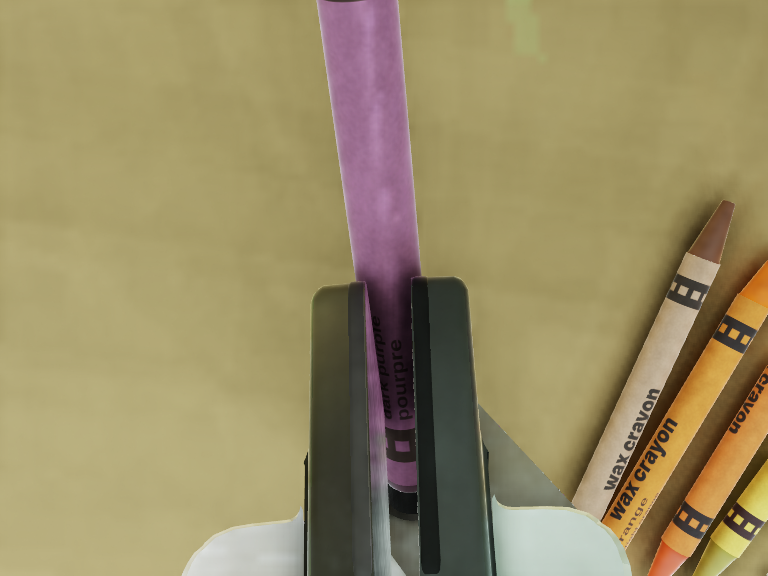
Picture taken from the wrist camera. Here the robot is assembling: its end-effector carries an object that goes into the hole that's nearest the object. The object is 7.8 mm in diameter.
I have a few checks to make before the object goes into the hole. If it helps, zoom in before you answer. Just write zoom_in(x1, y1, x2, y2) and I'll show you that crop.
zoom_in(320, 306, 590, 576)
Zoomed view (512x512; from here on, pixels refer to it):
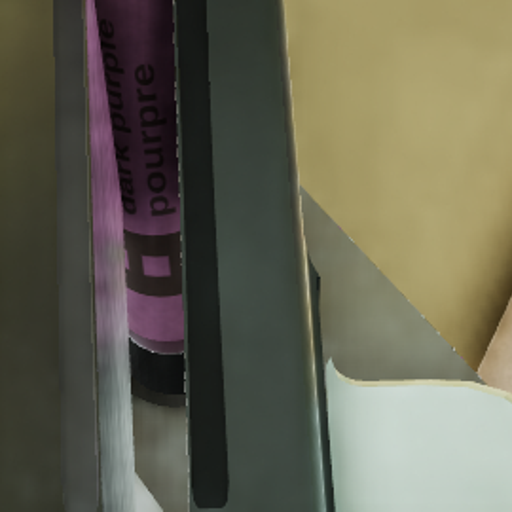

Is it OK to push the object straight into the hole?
Not yet. Tilt the object's rear end 10.8° to the near side, pivoting on its leading end. Then slide it straight in.

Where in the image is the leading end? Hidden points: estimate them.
(172, 319)

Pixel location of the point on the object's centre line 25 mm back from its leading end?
(142, 58)

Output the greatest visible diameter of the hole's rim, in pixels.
113 px

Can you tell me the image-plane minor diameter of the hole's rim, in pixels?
99 px

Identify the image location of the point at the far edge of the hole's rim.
(172, 295)

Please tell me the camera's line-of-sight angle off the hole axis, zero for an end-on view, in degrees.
30.8°

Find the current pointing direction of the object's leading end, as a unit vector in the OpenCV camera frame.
[0.10, 0.81, 0.58]

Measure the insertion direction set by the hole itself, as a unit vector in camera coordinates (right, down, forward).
[0.07, 0.69, 0.72]

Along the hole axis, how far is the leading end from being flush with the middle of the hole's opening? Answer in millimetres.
2.8 mm

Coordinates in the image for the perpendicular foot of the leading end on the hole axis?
(174, 324)

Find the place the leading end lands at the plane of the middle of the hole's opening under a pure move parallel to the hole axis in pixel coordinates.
(174, 339)

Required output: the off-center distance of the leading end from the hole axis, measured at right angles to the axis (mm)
0.4 mm
